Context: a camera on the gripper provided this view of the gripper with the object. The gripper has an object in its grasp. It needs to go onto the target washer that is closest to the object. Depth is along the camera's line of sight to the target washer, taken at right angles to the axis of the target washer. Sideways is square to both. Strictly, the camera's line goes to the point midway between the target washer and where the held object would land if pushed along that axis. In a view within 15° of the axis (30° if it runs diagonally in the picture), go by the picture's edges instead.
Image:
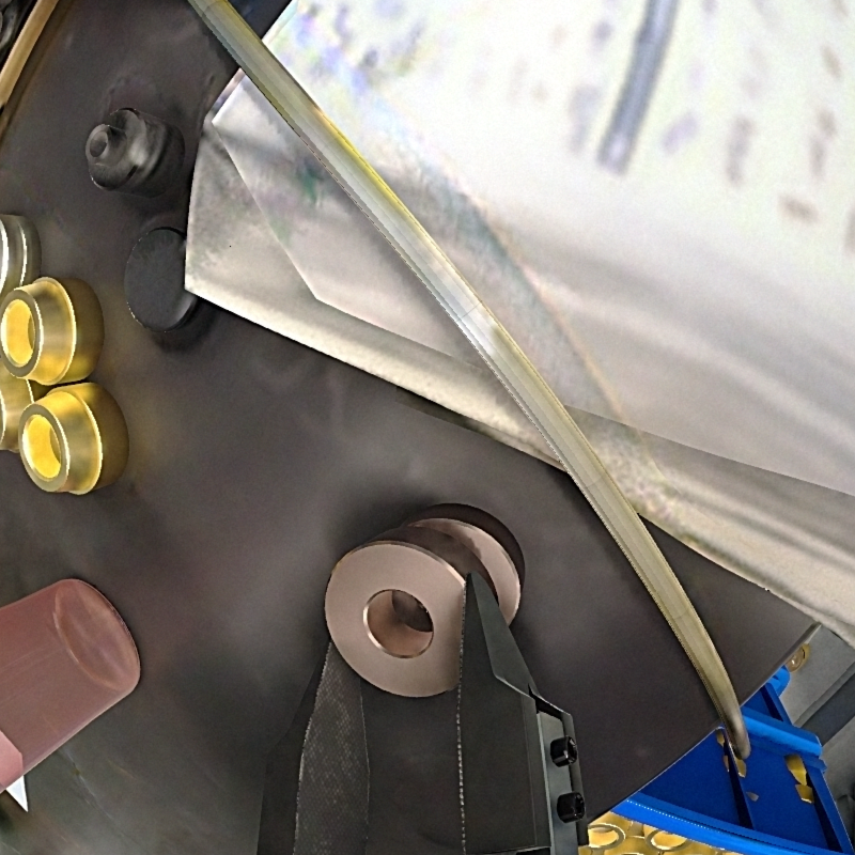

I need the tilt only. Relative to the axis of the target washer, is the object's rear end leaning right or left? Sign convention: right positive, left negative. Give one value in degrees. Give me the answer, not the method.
-8.3
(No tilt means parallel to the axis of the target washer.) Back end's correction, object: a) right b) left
a
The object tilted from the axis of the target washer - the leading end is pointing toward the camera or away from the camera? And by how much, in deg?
Away, 1.3°
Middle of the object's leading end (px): (421, 602)
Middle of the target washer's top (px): (443, 589)
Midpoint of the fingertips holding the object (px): (405, 605)
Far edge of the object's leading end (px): (389, 656)
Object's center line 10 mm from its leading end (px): (404, 618)
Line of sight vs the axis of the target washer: 30.9°
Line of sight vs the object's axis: 33.0°
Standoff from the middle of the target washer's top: 10 mm
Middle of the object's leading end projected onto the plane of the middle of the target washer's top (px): (432, 584)
